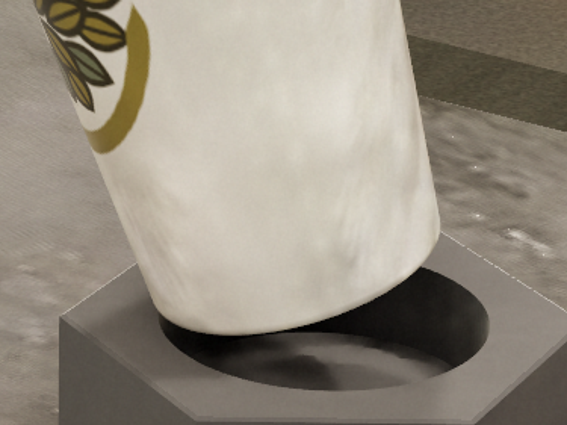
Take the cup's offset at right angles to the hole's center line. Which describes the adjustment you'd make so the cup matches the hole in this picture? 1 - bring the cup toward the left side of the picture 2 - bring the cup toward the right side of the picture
2
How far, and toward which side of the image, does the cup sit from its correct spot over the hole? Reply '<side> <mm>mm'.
left 6.0mm
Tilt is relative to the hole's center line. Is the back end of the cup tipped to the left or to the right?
left
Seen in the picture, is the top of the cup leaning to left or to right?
left
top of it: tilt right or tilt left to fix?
right
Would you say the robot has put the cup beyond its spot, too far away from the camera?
Yes
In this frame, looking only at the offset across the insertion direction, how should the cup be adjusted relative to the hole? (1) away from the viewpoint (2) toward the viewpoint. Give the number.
2
